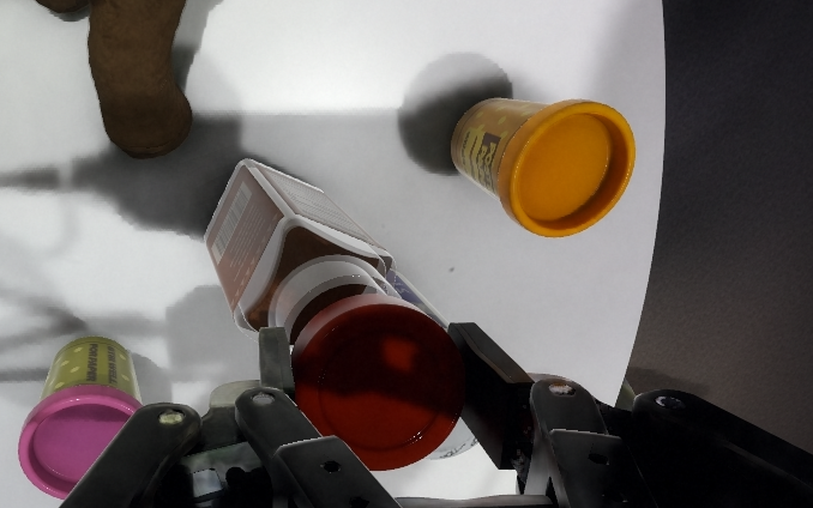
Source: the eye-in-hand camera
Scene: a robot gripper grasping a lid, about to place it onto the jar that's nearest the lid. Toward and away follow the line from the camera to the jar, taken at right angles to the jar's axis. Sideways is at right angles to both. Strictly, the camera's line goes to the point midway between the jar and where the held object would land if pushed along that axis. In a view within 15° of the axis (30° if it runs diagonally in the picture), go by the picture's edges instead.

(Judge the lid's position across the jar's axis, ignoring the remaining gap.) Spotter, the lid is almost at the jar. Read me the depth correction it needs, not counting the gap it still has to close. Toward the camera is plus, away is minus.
+6.6 mm
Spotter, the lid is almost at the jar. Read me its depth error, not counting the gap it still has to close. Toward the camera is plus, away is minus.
-6.6 mm
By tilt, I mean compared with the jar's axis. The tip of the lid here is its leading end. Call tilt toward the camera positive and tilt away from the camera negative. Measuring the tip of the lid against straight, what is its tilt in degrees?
-18.8°
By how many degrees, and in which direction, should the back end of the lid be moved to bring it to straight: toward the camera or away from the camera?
18.8°, away from the camera
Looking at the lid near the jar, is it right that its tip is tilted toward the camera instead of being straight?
No
